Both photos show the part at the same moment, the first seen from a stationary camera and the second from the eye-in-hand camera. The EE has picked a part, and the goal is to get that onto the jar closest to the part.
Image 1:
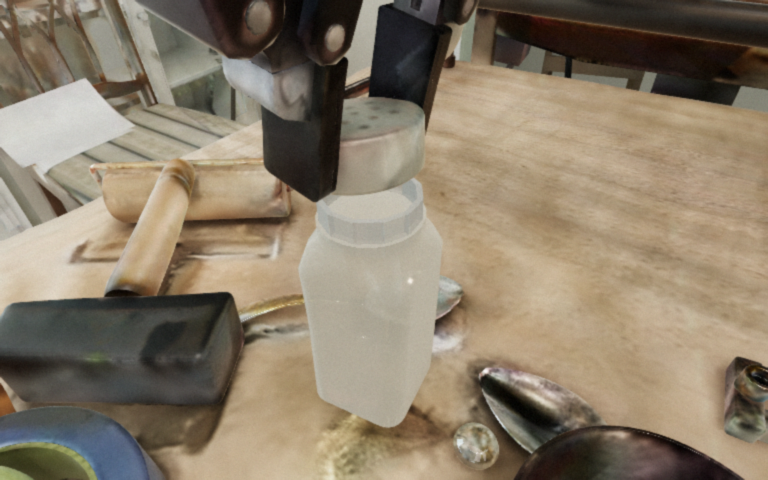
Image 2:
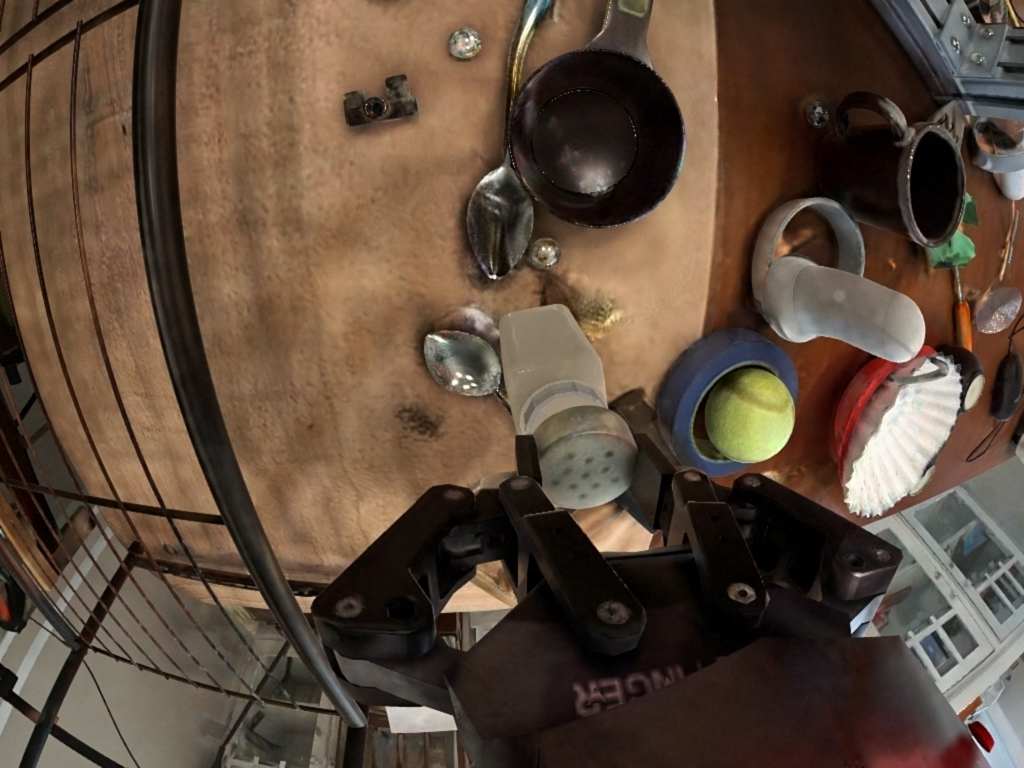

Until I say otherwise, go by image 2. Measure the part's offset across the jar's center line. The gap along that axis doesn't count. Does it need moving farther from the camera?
No.
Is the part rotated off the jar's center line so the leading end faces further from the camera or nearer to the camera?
nearer
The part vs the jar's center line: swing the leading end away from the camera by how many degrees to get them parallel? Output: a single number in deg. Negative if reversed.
4
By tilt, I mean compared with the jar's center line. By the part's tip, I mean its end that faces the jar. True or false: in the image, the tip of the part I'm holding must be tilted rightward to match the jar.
False
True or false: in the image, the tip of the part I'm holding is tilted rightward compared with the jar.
True
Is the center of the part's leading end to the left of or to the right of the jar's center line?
right
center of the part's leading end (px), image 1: (360, 165)
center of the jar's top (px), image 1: (369, 191)
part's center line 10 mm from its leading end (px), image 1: (357, 134)
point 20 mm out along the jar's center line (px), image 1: (367, 134)
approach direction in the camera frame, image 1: [0.02, 0.78, 0.62]
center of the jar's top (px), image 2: (568, 429)
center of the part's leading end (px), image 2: (579, 446)
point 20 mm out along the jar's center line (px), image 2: (578, 458)
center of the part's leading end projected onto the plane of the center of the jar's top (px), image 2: (574, 432)
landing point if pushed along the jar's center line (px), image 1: (362, 193)
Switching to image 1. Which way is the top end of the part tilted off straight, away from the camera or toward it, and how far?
Away from the camera, 4 degrees
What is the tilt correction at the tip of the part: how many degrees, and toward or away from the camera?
4° away from the camera
